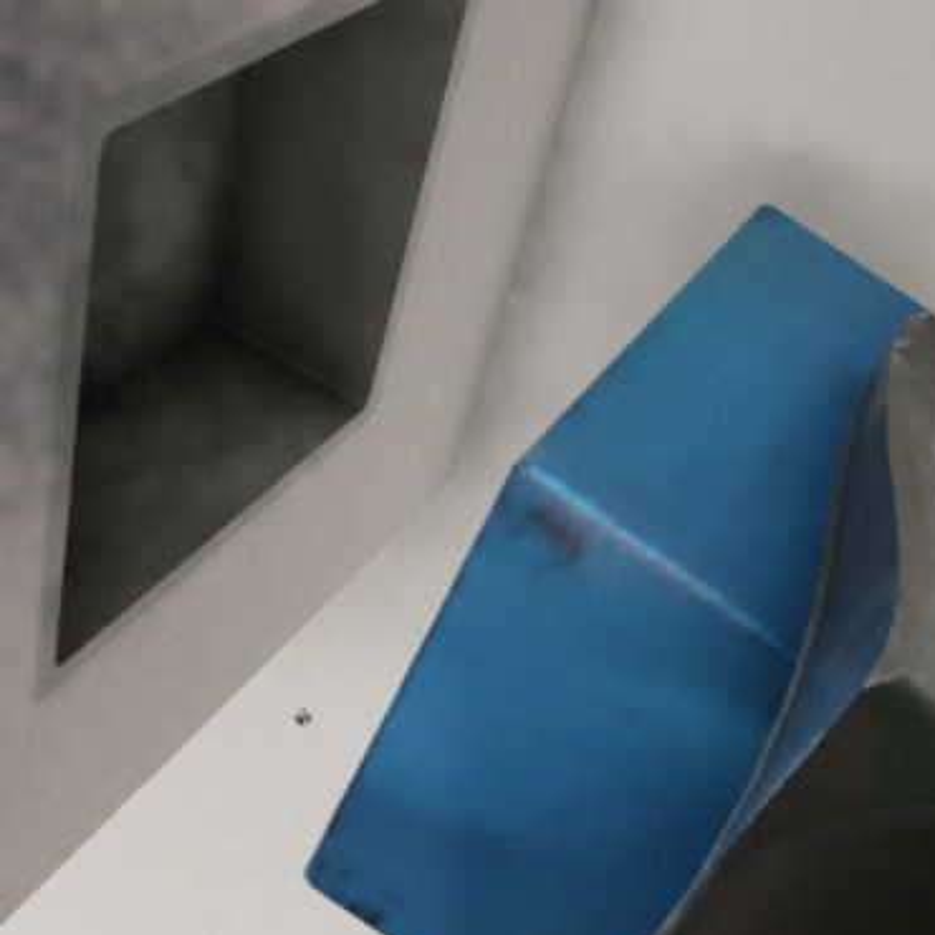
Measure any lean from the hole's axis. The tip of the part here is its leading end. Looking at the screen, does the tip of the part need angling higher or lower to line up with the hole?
Lower

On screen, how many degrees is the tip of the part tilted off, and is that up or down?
4.8°, up

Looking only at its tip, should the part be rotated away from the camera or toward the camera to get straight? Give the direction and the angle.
Away from the camera, 4.7°

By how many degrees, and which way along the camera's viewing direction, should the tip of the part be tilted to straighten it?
4.7° away from the camera

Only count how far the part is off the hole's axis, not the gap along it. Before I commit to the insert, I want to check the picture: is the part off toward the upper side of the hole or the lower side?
It's off toward the lower side in the picture.

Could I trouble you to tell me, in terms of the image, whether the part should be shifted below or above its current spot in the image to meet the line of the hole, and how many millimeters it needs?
Above, 5.8 mm

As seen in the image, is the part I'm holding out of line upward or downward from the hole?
downward
